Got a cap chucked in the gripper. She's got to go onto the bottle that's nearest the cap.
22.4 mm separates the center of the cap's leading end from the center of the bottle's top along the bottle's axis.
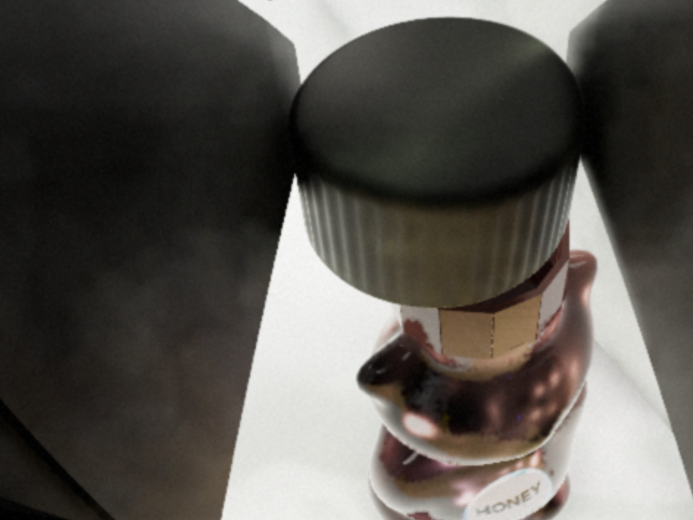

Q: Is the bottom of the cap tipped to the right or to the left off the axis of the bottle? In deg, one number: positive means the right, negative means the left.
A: -1
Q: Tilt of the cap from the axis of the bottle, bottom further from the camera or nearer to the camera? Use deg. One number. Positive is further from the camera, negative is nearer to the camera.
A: 1
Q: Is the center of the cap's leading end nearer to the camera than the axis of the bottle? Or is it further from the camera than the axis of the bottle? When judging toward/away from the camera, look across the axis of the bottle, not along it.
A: Nearer
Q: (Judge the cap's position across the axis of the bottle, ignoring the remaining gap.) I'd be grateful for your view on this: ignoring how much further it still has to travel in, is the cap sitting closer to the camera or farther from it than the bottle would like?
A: closer
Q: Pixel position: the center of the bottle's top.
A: [475, 233]
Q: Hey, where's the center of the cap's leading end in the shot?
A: [437, 196]
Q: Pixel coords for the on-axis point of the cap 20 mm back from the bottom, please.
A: [434, 92]
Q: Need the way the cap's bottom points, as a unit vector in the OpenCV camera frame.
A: [0.03, 0.76, 0.65]
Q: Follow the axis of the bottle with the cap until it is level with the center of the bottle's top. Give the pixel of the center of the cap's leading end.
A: [441, 285]
